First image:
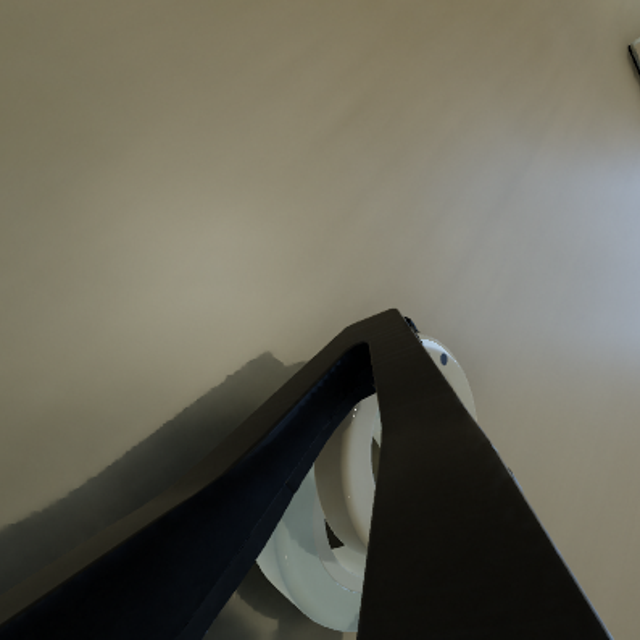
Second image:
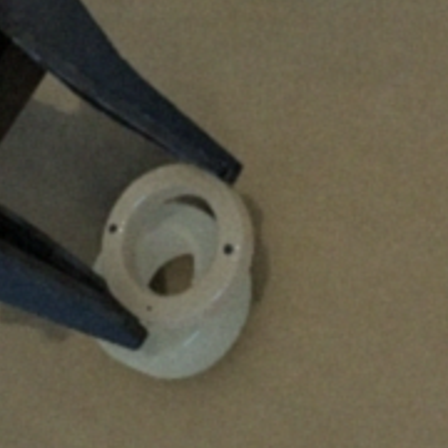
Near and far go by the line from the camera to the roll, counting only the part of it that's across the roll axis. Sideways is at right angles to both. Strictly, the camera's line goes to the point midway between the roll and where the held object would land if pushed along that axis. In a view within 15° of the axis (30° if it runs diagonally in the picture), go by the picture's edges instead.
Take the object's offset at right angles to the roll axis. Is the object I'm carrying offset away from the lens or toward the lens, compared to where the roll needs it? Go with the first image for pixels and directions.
It's offset toward the lens.
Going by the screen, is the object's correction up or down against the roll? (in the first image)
The correction is down on the screen.
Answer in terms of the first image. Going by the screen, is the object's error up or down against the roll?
The error is up on the screen.
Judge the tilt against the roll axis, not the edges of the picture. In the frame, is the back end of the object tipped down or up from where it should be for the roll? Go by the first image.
up
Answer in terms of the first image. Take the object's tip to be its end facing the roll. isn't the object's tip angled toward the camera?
yes
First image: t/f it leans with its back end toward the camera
false
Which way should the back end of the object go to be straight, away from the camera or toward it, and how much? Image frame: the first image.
Toward the camera, 11.3 degrees.
